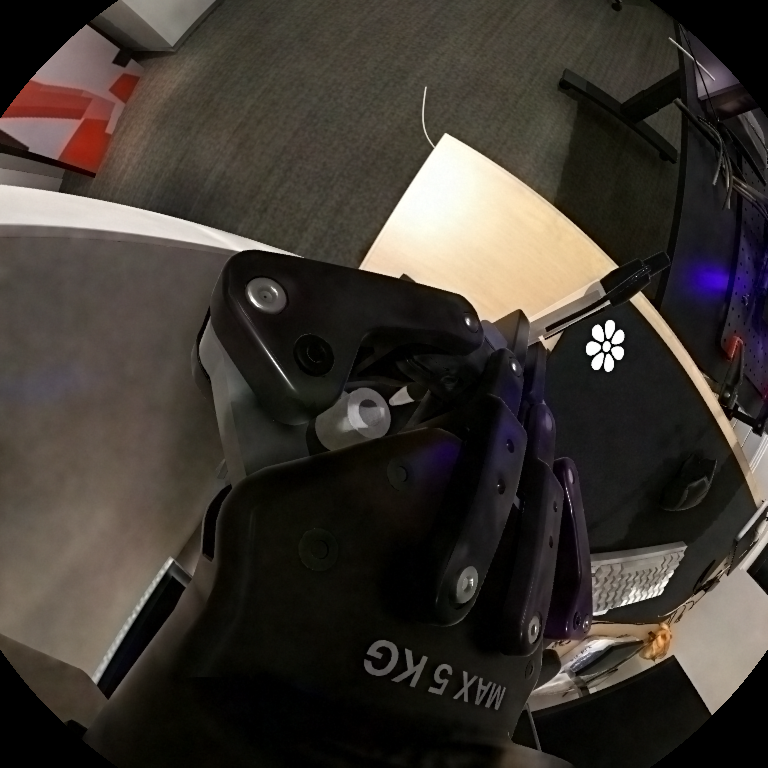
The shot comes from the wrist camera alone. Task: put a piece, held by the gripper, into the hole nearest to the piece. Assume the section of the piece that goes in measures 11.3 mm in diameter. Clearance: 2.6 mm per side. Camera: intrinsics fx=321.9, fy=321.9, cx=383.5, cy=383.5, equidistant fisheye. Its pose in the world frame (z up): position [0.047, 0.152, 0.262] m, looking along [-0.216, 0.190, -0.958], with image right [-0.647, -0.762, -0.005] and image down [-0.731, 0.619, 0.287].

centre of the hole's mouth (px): [370, 412]
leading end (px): [391, 402]
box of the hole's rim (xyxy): [358, 399, 381, 426]
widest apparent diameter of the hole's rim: 28 px
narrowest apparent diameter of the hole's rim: 21 px
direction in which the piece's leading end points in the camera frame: [-0.64, 0.36, 0.68]
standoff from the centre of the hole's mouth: 0.0229 m
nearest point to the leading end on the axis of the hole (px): [395, 400]
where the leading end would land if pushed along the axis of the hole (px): [365, 414]
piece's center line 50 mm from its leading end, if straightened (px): [466, 365]
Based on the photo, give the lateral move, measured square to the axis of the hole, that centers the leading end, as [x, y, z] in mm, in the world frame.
[-1.4, -1.9, -2.8]
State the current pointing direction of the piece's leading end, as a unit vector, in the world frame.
[0.00, 0.84, -0.55]
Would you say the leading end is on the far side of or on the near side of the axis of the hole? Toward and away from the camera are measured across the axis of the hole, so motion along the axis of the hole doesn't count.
near side
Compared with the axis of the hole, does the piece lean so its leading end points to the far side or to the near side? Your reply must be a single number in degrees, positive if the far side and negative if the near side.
-1
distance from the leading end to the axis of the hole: 0.0037 m
